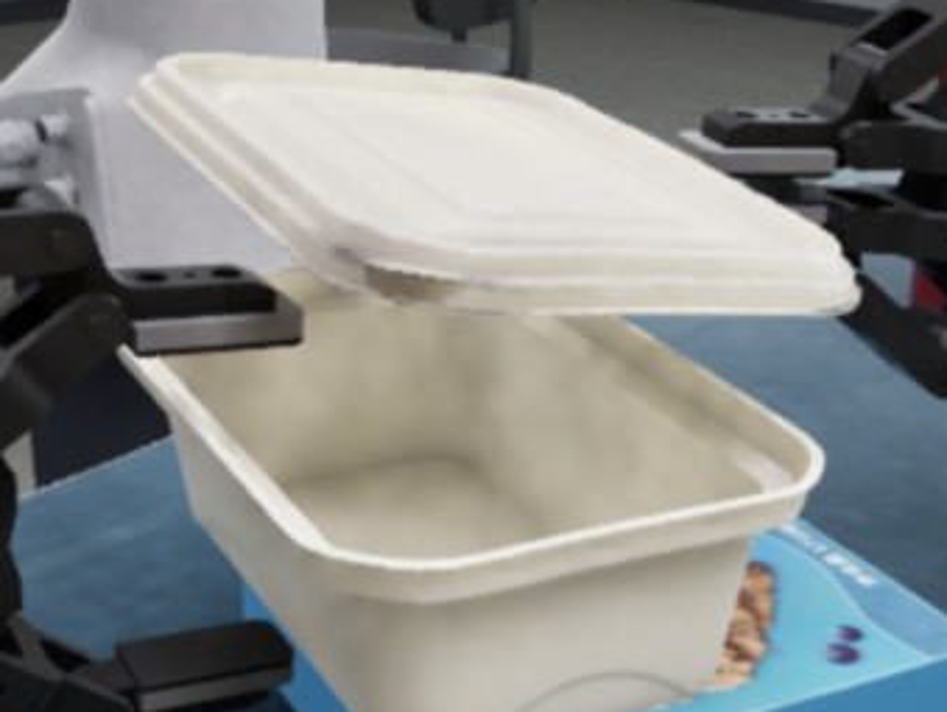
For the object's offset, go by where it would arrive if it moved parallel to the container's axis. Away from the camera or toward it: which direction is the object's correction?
Toward the camera.
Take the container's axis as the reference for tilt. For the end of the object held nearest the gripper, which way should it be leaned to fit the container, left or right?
left
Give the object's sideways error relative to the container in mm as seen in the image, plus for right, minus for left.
+7.0 mm
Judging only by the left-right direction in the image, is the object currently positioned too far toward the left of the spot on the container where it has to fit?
No
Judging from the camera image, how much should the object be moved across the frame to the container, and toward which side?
7.0 mm toward the left
